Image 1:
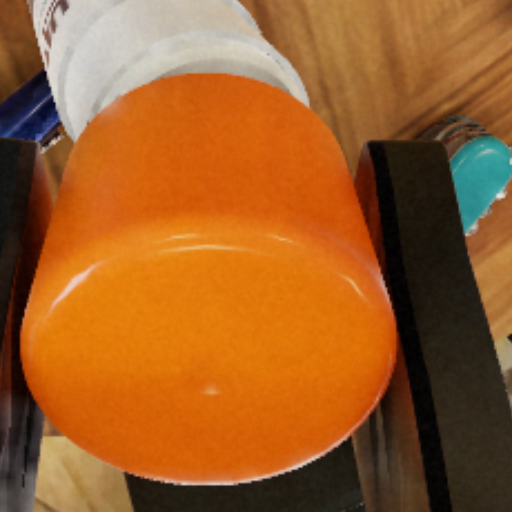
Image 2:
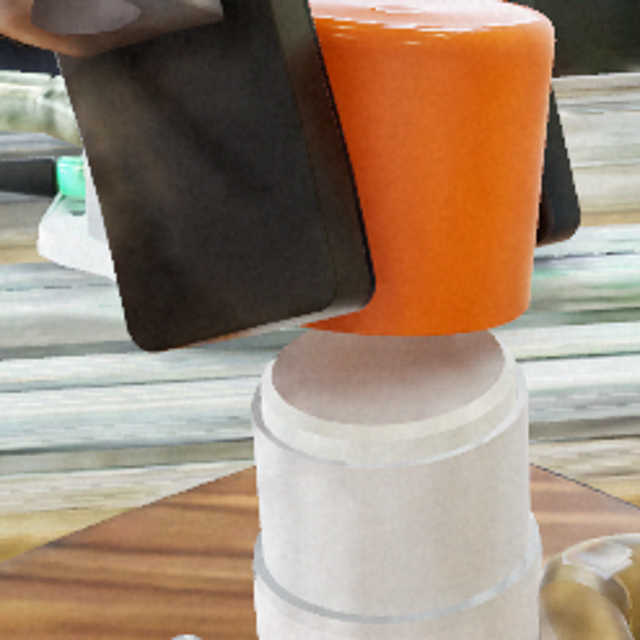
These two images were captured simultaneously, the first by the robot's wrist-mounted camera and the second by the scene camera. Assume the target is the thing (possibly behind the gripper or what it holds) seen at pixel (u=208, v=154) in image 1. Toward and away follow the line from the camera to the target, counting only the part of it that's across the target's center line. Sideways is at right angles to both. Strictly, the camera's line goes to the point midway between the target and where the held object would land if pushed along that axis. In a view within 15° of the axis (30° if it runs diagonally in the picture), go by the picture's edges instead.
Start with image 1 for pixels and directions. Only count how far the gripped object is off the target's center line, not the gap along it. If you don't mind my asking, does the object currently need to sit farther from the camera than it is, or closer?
closer
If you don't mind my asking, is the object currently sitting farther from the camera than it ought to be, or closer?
farther
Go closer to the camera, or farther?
Closer.
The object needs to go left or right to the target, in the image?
Right
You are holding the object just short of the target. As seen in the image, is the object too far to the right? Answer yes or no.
No
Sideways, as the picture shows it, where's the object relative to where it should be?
Too far left
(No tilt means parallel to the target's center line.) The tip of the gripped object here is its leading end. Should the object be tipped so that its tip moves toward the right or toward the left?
Its tip should move toward the left.
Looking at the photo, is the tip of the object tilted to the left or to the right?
To the right.
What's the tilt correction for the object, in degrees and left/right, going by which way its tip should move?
13° left
